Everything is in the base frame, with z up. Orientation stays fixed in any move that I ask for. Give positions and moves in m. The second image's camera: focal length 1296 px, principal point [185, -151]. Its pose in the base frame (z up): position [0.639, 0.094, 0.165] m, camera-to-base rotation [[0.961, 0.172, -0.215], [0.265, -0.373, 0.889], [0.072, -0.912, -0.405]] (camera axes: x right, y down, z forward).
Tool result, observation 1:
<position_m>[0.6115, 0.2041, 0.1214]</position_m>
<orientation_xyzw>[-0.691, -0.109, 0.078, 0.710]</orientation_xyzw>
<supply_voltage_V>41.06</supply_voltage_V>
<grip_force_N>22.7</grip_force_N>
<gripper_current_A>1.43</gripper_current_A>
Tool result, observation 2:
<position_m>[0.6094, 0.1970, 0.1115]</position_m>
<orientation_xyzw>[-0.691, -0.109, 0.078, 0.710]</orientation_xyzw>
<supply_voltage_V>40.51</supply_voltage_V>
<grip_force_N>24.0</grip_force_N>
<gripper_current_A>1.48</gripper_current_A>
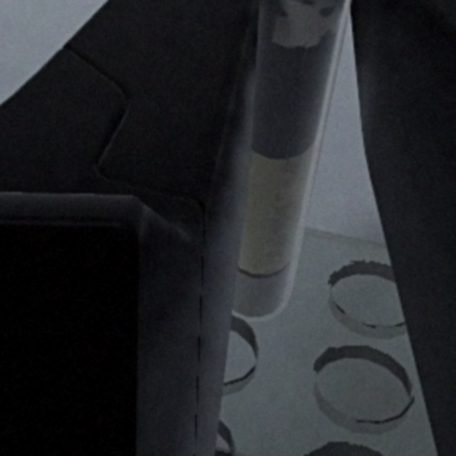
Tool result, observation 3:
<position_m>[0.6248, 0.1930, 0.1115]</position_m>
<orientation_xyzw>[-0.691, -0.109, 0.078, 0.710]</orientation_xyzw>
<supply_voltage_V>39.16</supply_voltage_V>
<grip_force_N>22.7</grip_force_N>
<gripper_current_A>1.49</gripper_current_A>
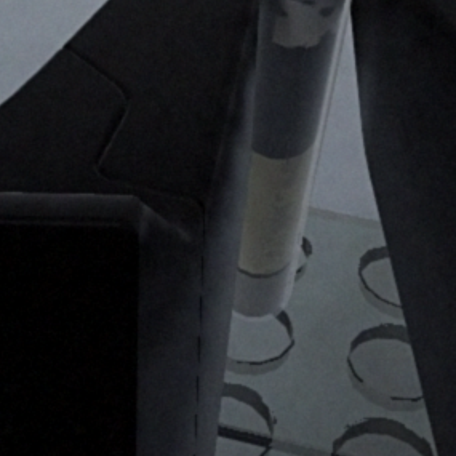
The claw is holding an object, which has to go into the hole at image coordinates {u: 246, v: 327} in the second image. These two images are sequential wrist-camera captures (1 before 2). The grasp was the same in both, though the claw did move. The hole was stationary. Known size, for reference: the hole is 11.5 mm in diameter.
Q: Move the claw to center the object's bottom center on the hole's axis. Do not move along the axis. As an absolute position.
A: [0.6248, 0.1912, 0.1115]
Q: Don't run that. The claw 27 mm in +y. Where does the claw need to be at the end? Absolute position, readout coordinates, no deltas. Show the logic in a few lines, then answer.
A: Now at [0.6248, 0.1930, 0.1115]
Move by [0.0000, 0.0270, 0.0000]
x: 0.6248 + 0.0000 = 0.6248
y: 0.1930 + 0.0270 = 0.2200
z: 0.1115 + 0.0000 = 0.1115
=> [0.6248, 0.2200, 0.1115]
